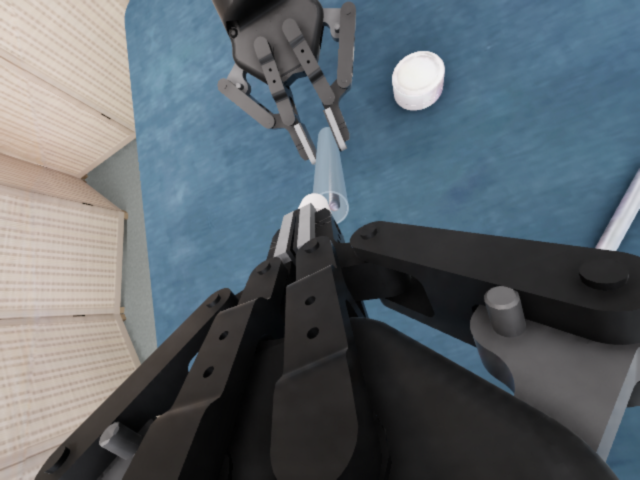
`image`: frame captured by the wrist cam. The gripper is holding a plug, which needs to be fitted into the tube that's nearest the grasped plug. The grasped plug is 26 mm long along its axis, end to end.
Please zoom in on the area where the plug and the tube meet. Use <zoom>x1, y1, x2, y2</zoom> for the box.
<zoom>270, 160, 380, 270</zoom>
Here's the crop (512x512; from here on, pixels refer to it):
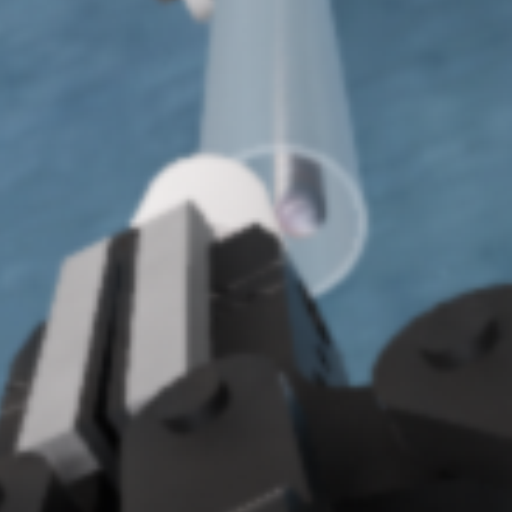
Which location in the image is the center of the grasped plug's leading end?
(207, 214)
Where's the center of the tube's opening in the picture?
(279, 228)
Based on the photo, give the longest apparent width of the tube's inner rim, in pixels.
154
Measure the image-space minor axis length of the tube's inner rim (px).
141
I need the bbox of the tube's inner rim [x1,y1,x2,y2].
[202, 155, 356, 296]
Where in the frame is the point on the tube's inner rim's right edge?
(357, 229)
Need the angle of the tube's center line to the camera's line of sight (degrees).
25
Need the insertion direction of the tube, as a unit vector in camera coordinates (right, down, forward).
[0.01, -0.51, 0.86]
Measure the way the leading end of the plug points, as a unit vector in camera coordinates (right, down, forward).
[0.01, -0.49, 0.87]
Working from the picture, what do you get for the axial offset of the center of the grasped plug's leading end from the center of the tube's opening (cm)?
0.17
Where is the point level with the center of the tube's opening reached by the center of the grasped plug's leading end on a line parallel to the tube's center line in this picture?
(208, 208)
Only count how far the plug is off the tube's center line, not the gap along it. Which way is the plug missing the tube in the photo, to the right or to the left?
It's missing it to the left.
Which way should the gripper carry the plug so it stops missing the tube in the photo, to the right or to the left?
It should carry it to the right.
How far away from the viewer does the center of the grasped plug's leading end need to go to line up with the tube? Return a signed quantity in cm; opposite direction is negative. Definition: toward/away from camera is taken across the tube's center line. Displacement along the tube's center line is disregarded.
+0.24
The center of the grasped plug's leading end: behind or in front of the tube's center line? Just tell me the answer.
In front
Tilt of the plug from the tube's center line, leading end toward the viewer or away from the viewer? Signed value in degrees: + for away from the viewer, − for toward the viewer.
+1
